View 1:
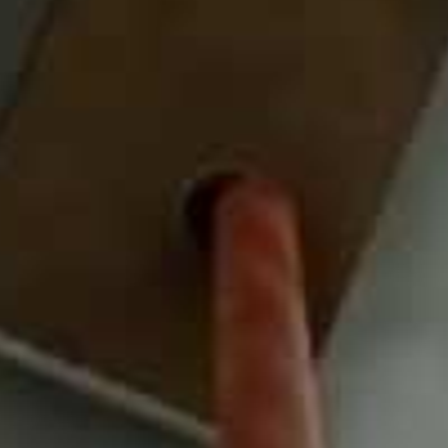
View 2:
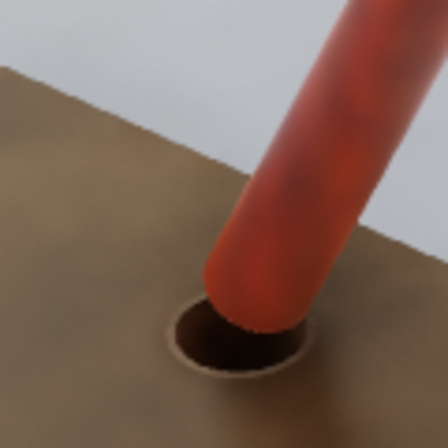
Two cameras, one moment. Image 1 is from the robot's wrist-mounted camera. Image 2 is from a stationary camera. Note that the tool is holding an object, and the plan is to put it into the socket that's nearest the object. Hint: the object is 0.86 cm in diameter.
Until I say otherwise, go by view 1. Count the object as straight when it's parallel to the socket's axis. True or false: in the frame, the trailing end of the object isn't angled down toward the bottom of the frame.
False
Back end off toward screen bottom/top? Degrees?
Toward screen bottom, 24.1°
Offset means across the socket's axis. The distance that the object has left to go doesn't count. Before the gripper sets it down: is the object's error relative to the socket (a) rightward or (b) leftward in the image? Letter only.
a
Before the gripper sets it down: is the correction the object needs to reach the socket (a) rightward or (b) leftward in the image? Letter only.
b
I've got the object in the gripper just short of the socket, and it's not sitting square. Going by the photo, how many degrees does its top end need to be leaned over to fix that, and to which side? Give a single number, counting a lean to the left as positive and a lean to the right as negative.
-6.0°
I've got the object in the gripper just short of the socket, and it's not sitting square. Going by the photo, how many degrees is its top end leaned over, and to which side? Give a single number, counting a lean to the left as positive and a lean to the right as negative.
6.0°
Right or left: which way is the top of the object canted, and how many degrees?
Left, 6.0 degrees
